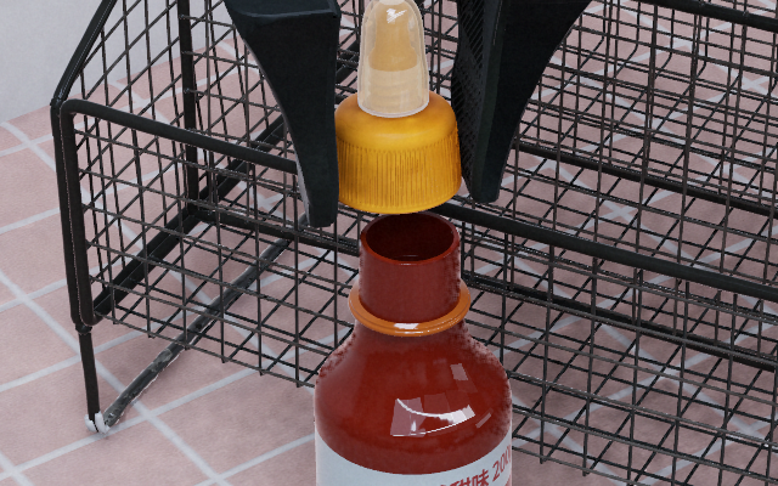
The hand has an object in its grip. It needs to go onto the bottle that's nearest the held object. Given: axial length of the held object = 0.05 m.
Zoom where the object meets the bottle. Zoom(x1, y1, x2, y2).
zoom(190, 0, 650, 460)
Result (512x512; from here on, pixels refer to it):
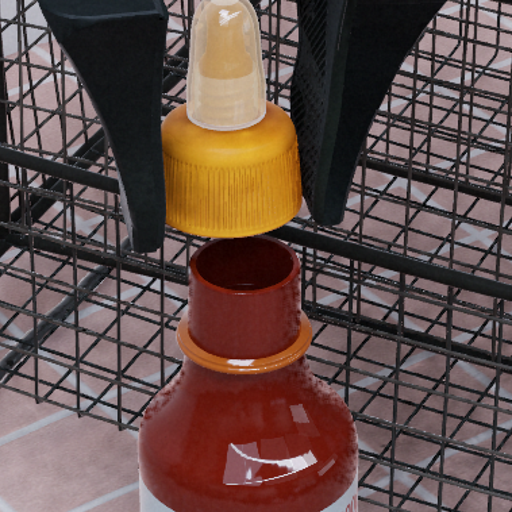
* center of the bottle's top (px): x=244, y=263
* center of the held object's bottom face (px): x=227, y=204
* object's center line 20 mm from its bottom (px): x=225, y=121
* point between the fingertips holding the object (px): x=229, y=210
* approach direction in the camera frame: [0.01, 0.83, 0.55]
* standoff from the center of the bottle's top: 12.3 mm
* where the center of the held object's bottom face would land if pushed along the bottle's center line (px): x=228, y=251
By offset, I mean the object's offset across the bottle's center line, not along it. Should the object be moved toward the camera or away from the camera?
toward the camera
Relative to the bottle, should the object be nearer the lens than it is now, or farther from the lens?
Nearer
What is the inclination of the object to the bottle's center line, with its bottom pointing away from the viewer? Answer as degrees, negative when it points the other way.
-4.9
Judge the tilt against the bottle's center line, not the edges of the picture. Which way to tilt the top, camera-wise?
Toward the camera.
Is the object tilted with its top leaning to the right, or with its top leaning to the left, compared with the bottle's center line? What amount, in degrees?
0.8° left
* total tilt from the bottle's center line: 5.0°
